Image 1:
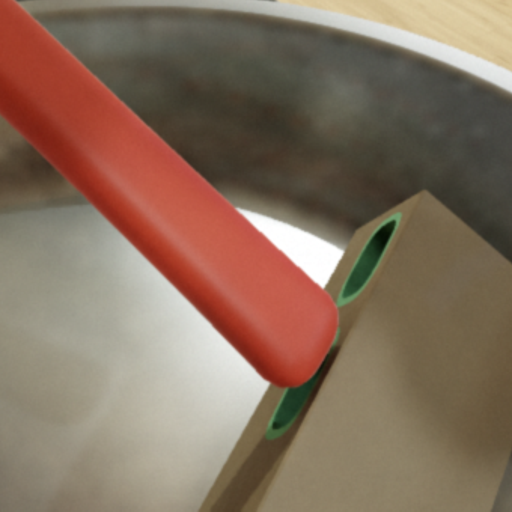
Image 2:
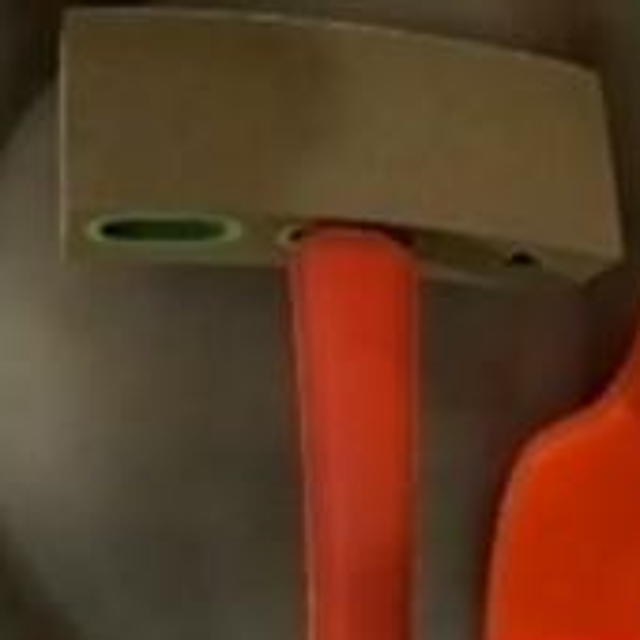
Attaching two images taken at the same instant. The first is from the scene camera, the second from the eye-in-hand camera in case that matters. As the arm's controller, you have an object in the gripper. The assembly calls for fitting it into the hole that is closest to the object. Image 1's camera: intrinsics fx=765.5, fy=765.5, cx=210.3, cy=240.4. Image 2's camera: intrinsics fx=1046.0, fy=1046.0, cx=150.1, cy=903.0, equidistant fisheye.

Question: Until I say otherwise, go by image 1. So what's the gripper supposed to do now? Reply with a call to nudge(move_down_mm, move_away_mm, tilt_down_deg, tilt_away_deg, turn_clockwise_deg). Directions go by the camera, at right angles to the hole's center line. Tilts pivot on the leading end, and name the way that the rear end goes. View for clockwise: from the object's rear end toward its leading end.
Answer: nudge(5.2, 5.4, 5, 4, 0)
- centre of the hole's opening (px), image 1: (303, 381)
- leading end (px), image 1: (319, 357)
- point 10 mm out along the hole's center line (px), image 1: (261, 348)
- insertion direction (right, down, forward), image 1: [0.77, 0.62, 0.13]
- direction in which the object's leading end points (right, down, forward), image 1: [0.71, 0.68, 0.18]
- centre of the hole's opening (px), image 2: (351, 239)
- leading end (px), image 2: (352, 235)
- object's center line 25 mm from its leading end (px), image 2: (357, 373)
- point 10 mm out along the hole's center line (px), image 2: (355, 292)
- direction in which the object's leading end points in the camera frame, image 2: [0.01, -0.99, -0.15]
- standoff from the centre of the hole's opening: 2.3 mm
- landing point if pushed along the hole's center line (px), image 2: (351, 223)
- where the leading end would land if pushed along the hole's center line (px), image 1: (328, 364)
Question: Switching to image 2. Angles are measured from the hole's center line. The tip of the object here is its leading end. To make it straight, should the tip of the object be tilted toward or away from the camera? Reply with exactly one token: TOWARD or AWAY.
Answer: TOWARD
